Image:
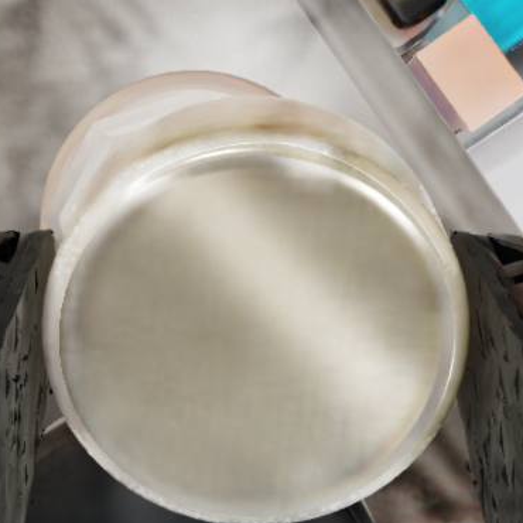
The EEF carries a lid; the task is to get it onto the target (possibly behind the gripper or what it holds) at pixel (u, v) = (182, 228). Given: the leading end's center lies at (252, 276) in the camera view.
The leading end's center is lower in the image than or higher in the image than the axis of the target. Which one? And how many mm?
Lower, 3.6 mm
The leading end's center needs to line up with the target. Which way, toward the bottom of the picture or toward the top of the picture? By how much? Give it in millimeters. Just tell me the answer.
Up, 3.6 mm
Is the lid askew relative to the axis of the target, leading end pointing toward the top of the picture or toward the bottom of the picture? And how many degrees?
Up, 19 deg
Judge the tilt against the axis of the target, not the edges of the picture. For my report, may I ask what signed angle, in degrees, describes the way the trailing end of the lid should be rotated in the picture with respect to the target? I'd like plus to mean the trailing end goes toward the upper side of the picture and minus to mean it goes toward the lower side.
+19°
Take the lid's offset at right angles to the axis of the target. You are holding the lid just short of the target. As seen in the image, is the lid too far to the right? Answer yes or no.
Yes
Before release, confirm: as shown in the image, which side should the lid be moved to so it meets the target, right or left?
Left
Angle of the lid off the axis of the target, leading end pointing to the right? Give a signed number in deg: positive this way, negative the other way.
-3
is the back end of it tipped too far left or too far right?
right
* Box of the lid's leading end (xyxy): [60, 91, 443, 448]
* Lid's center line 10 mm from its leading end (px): (255, 326)
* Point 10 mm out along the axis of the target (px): (172, 232)
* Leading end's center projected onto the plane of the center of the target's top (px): (259, 264)
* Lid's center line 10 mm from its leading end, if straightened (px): (247, 285)
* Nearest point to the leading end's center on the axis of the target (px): (164, 235)
